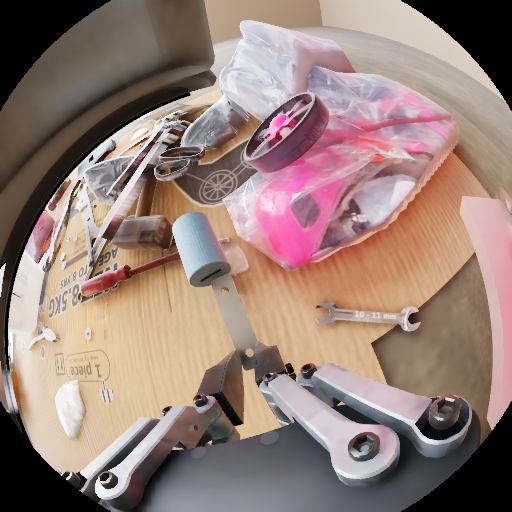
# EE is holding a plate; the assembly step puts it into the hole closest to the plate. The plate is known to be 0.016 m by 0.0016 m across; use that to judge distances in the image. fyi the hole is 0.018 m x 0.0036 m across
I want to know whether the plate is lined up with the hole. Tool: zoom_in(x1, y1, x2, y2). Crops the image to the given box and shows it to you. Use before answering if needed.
zoom_in(180, 250, 280, 350)
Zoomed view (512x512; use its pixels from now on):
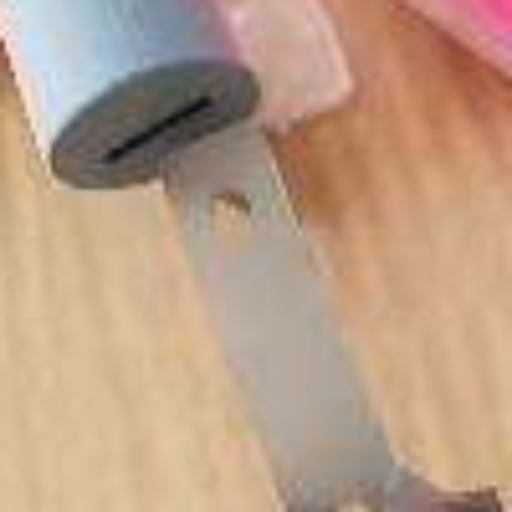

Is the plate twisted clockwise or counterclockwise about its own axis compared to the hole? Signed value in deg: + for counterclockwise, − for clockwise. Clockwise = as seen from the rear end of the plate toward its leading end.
-3

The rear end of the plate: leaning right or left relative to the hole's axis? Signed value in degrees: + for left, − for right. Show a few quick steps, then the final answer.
Leading end at [204, 140]
50 mm back along its center line: [336, 477]
If it were straight, that would be at [361, 465]
The difference has a component of 26.8 px left
At about 7.78 px/mm, that's 26.8 / 7.78 = 3.4 mm
Its rear end leans asin(3.4 / 50) = 4° that way, so its leading end points right
Final answer: 4

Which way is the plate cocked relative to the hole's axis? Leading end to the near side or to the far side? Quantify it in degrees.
6° to the near side
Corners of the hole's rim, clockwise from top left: [97, 157], [205, 94], [215, 103], [109, 164]
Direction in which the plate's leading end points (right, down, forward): [-0.38, -0.85, 0.36]
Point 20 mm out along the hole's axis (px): [210, 254]
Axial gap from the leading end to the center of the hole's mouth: 3.5 mm
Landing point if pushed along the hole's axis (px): [195, 119]
